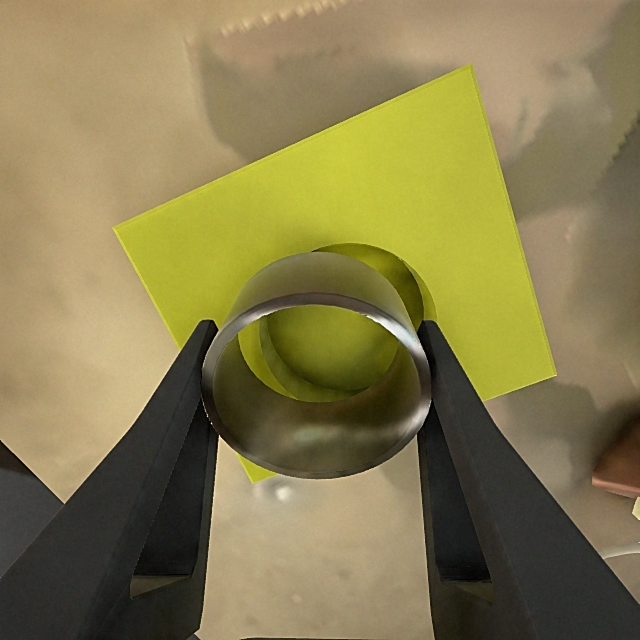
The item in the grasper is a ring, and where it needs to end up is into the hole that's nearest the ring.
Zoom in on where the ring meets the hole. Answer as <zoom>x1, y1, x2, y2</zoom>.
<zoom>140, 130, 530, 520</zoom>
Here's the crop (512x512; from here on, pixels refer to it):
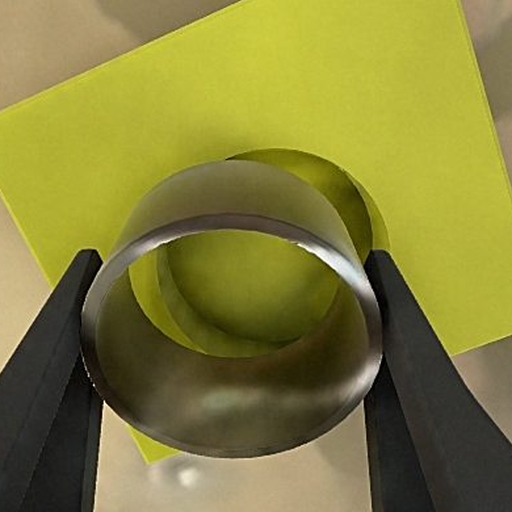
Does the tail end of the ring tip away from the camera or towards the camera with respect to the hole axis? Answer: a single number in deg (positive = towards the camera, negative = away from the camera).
-11
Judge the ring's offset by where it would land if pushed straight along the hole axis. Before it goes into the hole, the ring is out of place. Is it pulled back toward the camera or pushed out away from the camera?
Pulled back
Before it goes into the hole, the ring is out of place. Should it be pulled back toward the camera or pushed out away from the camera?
Pushed out
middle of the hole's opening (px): (273, 267)
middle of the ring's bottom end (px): (234, 273)
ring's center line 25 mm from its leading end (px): (231, 338)
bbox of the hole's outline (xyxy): [156, 148, 389, 371]
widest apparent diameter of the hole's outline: 234 px
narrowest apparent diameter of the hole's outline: 221 px
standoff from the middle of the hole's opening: 7.4 mm
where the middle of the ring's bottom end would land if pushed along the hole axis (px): (234, 264)
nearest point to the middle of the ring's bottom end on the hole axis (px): (275, 276)
